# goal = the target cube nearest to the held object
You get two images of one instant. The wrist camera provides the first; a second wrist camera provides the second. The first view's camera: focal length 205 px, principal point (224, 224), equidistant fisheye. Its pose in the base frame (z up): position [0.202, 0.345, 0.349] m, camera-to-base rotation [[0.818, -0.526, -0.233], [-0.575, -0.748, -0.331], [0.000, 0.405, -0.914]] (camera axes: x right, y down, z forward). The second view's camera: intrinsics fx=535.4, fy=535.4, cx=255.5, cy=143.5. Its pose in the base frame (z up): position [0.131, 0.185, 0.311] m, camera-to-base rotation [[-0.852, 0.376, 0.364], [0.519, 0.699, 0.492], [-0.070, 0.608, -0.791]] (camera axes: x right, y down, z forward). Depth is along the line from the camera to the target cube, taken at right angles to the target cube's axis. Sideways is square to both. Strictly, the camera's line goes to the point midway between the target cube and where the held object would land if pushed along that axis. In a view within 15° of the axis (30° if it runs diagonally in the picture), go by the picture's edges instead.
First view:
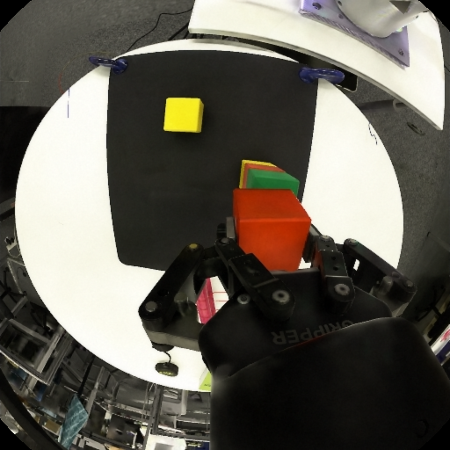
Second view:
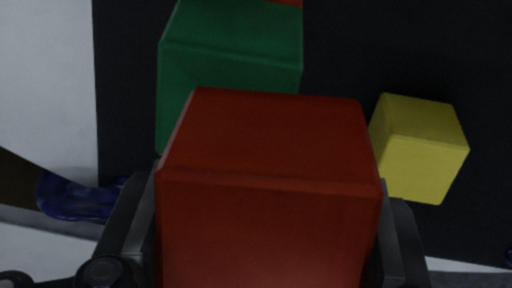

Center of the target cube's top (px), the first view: (274, 201)
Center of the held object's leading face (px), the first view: (261, 213)
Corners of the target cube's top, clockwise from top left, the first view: (253, 175), (299, 181), (291, 224), (248, 221)
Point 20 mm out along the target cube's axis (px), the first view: (278, 207)
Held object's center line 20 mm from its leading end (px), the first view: (264, 226)
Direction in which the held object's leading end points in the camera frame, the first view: [0.00, -0.55, 0.84]
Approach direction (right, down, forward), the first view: [0.00, -0.41, 0.91]
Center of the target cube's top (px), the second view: (223, 114)
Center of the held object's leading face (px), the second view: (270, 163)
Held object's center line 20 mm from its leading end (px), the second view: (267, 199)
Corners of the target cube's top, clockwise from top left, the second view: (158, 44), (301, 67), (278, 174), (155, 155)
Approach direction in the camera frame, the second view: [0.07, -0.61, 0.79]
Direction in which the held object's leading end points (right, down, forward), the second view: [0.06, -0.47, 0.88]
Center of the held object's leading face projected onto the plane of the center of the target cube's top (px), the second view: (274, 112)
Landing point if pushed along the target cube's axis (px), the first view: (256, 203)
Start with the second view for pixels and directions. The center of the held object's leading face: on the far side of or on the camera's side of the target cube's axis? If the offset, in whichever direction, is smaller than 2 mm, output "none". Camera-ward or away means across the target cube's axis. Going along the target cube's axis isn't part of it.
Camera's side
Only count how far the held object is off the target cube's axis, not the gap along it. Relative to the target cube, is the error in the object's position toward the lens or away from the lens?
Toward the lens
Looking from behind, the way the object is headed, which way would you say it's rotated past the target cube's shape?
Counterclockwise.
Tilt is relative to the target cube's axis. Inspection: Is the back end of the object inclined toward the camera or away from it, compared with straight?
The back end is inclined 9.3° toward the camera.
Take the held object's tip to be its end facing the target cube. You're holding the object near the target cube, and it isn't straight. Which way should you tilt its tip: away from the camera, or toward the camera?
toward
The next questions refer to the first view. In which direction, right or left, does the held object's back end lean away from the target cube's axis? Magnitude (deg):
5.1° left
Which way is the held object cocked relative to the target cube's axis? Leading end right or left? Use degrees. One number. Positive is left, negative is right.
-5.1
